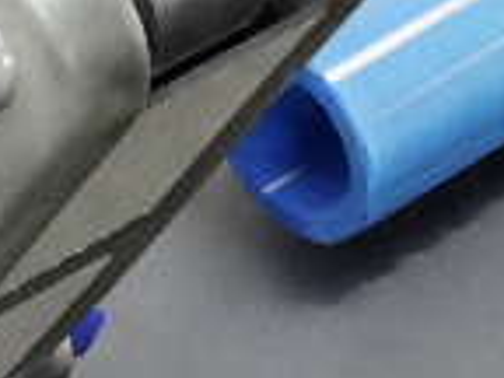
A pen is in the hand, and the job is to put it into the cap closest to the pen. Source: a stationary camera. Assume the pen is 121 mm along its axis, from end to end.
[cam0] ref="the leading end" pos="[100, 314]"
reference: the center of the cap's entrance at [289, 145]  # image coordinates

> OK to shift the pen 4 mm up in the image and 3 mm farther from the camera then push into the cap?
Not yet. Tilt the pen's tail end 5° down in the image and 4° farther from the camera, pivoting on its leading end. Then make that move, and slide it straight in.
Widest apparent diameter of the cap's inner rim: 165 px
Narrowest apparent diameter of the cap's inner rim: 97 px
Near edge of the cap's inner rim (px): [332, 119]
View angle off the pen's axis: 53°
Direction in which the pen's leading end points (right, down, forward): [0.74, -0.33, 0.59]
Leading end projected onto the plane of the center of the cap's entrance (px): [329, 175]
